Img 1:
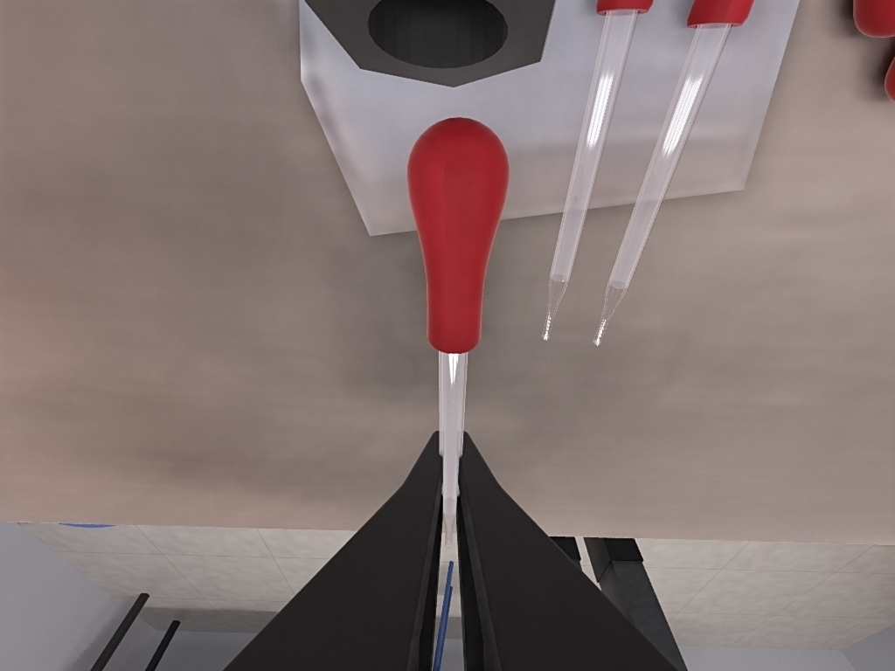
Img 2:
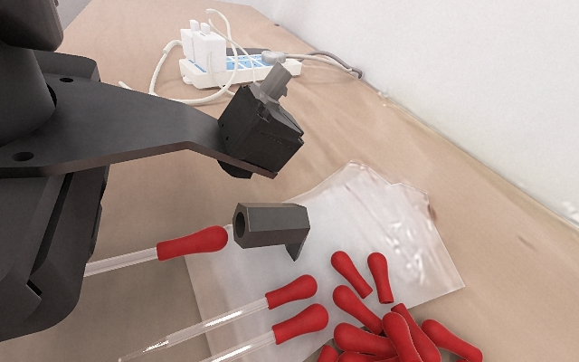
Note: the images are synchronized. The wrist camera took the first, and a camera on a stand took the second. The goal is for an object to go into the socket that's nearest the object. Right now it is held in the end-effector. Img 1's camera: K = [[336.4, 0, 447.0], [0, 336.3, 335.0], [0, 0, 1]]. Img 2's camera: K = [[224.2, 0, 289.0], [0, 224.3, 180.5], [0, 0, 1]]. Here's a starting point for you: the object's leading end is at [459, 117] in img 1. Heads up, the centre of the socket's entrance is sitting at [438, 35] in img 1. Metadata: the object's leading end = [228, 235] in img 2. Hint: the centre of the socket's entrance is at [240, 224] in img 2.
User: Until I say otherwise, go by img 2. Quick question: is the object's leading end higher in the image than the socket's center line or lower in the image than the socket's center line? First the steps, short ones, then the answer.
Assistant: Leading end at [228, 235], socket at [240, 224]
Gap along the axis ≈ 6.5 mm
Pushed straight in, it lands at [238, 234]
Its miss has a component of 9.5 px toward the bottom of the picture
Scale that way ≈ 1.63 px/mm
Offset = 9.5 / 1.63 = 5.8 mm
Answer: lower
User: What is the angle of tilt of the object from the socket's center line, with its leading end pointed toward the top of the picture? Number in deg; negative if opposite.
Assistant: 10
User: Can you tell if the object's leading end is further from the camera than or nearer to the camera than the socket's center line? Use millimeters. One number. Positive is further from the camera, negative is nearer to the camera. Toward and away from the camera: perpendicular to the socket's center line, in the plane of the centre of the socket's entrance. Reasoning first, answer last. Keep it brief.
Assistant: Img 2: leading end at [228, 235], socket at [240, 224]
Img 1: leading end at [459, 117], socket at [438, 35]
Let g be the gap along the axis, d the offset away from img 2's camera, and s the offset downward in img 2
s ≈ 5.8 mm
In img 2 it looks 7.2 mm out along the axis: 0.93 g + 0.37 d - 0.01 s = 7.2
In img 1 it looks 3.1 mm across the axis (right is positive): -0.53 d + 0.85 s = 3.1
Solving: g = 6.4 mm, d = 3.5 mm
Answer: 3.5
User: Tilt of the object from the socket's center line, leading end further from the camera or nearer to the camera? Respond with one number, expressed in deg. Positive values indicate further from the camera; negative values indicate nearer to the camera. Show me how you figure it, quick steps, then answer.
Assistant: If it were straight, the object would be seen about 71° from end-on
It's seen about 85° from end-on
Its rear end leans 85 - 71 = 14° further from the camera, so its leading end points nearer to the camera
Answer: -14
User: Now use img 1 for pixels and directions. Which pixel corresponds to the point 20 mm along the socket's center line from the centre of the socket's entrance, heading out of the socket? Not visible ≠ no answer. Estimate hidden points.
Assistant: [435, 216]
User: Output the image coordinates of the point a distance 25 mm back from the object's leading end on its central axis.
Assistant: [455, 281]
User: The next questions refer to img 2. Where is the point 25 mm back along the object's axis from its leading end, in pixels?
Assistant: [183, 245]
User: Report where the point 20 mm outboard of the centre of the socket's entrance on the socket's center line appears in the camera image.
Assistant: [206, 226]
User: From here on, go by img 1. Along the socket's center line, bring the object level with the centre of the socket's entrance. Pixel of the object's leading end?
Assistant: [461, 61]
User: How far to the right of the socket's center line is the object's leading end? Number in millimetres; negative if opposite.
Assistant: 3.0
